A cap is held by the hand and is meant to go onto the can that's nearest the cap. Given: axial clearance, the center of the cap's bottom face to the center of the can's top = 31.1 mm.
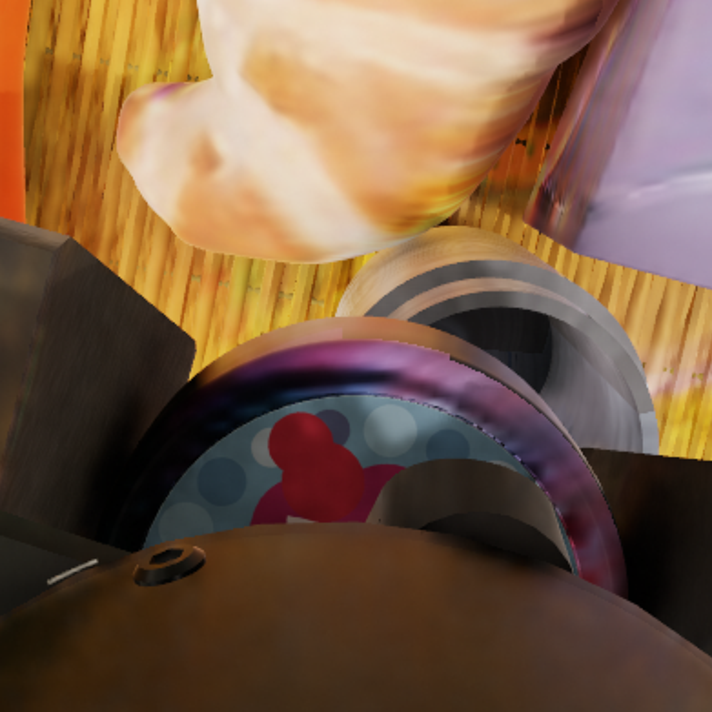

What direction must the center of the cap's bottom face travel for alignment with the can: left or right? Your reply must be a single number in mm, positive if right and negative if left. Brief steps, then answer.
Leading end at (356, 556), can at (498, 449)
Gap along the axis ≈ 31.1 mm
Pushed straight on, it lands at (355, 474)
Its miss has a component of 144.7 px left
Scale that way ≈ 8.04 px/mm
Offset = 144.7 / 8.04 = 18.0 mm
=> 18.0

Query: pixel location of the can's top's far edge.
(530, 602)

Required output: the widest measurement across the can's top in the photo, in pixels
322 px

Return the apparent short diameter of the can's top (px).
310 px

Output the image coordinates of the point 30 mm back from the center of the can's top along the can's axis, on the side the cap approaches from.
(530, 522)
